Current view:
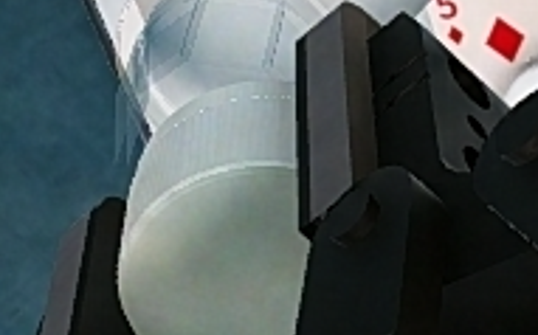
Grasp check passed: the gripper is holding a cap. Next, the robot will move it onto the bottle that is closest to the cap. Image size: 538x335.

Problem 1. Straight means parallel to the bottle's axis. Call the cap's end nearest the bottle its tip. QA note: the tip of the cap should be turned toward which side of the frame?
Right
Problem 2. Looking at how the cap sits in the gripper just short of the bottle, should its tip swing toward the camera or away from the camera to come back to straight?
Its tip should swing 3.1° toward the camera.
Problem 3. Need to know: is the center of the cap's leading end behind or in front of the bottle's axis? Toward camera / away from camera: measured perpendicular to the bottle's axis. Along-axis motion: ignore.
Behind
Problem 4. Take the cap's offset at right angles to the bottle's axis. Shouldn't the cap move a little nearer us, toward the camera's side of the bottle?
Yes
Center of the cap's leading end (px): (272, 194)
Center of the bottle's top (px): (220, 145)
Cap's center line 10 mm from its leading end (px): (270, 250)
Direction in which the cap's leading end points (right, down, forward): [-0.01, -0.51, 0.86]
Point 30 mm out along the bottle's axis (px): (173, 325)
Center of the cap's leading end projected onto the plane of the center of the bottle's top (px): (277, 171)
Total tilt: 6.4°
